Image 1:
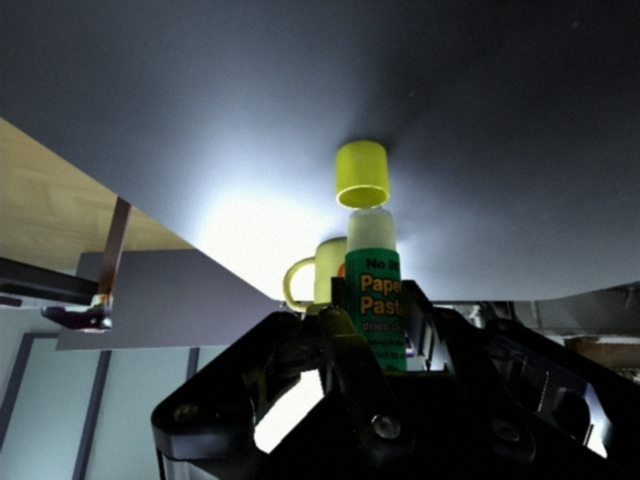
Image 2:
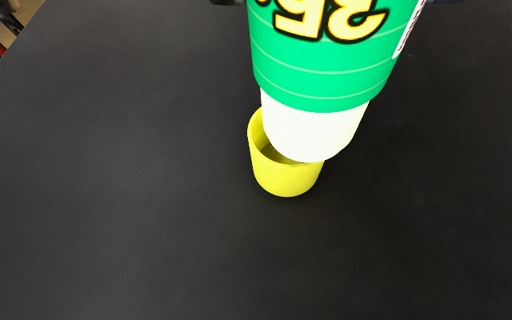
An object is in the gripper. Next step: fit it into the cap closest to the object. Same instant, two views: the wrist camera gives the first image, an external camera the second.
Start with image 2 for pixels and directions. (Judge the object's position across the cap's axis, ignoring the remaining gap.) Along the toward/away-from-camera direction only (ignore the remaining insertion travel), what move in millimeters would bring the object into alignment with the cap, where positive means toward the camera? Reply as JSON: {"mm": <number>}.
{"mm": -5.1}

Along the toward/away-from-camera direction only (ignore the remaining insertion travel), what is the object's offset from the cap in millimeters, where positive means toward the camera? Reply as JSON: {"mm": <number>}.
{"mm": 5.1}

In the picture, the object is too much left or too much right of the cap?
Too much right

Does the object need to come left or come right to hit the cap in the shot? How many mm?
Left, 5.4 mm

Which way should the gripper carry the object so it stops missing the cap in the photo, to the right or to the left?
It should carry it to the left.

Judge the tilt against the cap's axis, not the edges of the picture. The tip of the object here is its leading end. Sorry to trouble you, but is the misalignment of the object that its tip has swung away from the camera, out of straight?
No

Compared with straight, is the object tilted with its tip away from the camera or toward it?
It's tilted with its tip toward the camera.
